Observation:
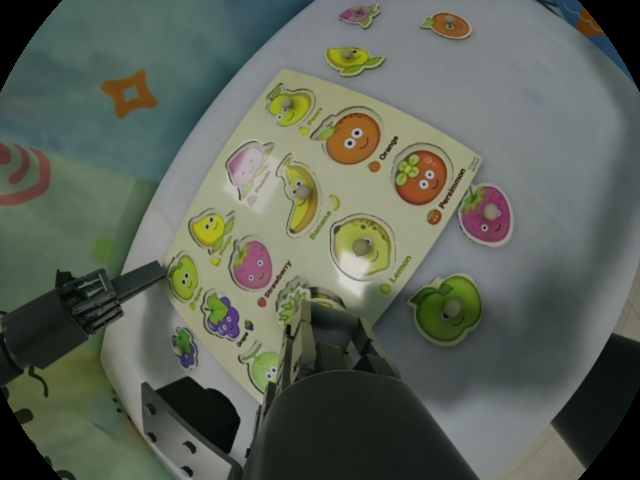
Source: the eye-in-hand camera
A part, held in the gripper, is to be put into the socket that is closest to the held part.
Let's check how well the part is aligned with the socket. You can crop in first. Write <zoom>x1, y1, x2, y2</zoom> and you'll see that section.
<zoom>240, 240, 400, 400</zoom>
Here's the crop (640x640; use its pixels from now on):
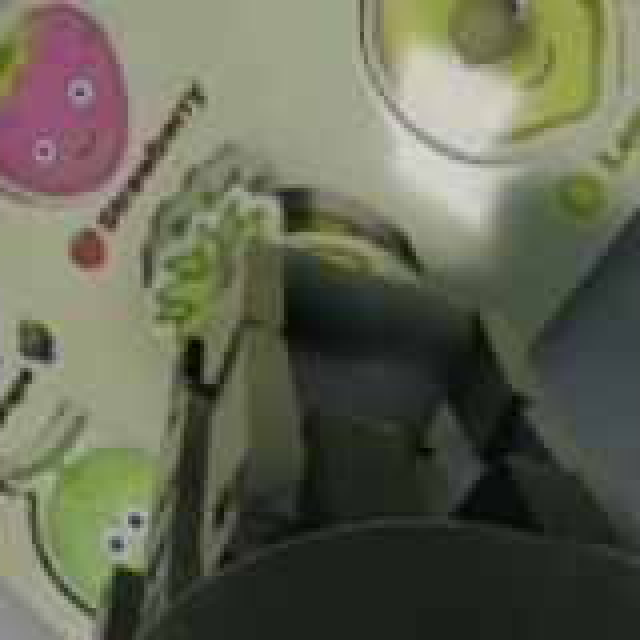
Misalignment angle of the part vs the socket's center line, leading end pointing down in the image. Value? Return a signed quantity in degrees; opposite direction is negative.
-1
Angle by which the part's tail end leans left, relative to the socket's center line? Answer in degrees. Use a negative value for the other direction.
-3
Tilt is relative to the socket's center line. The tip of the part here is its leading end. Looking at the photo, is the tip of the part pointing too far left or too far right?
It's pointing too far left.
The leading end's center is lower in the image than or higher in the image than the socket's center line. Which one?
lower
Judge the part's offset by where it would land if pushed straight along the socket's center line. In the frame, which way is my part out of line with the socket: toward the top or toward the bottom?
bottom
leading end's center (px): (297, 332)
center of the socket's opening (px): (280, 290)
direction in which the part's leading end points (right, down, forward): [0.27, 0.06, 0.96]
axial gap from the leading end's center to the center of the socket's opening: 0.54 cm
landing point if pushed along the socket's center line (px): (306, 326)
